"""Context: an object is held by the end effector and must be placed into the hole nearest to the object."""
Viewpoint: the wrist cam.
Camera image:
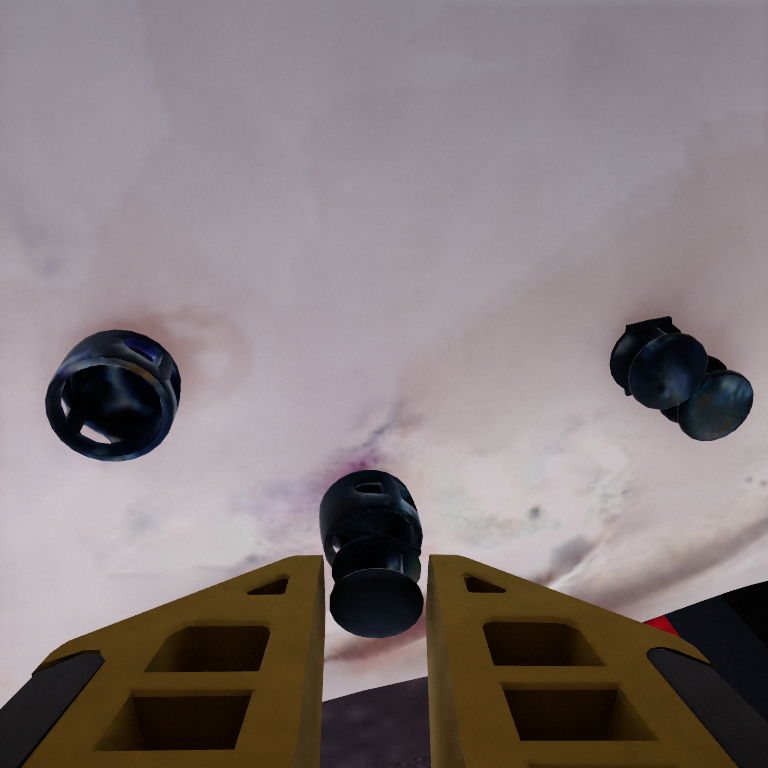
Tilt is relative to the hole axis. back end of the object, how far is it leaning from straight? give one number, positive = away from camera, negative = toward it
+4.1°
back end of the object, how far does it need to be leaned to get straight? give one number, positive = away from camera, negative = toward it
-4.1°
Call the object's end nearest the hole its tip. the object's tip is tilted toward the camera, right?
yes
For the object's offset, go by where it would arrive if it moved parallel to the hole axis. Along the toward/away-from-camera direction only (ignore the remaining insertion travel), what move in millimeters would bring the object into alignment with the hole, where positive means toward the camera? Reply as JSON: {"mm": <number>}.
{"mm": -3}
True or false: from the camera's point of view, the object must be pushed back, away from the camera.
True
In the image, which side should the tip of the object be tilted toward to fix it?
Left
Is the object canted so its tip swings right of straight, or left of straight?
Right
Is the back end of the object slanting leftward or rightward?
It slants leftward.
